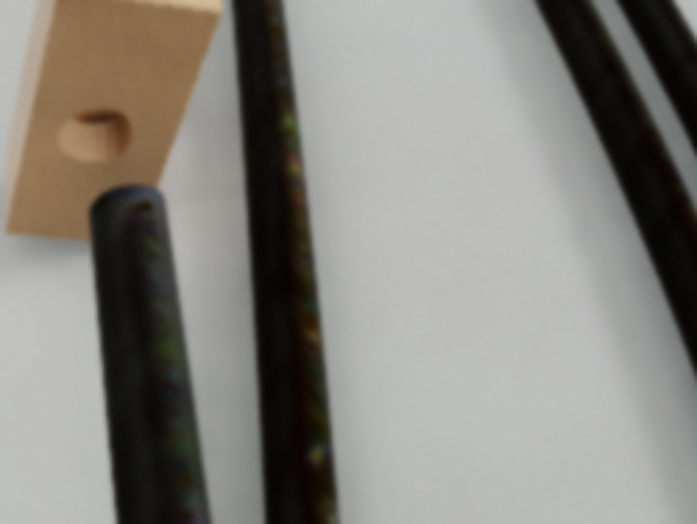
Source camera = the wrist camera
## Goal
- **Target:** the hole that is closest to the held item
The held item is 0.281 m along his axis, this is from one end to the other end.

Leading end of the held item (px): (128, 209)
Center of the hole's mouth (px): (96, 135)
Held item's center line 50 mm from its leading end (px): (149, 394)
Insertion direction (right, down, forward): [-0.07, -0.76, 0.64]
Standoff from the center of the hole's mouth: 27.8 mm
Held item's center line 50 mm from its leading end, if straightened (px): (143, 398)
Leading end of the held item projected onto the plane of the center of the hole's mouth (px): (121, 123)
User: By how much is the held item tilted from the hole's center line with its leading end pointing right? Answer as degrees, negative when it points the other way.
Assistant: -1
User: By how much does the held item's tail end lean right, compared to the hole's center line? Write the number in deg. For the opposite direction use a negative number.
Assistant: 1
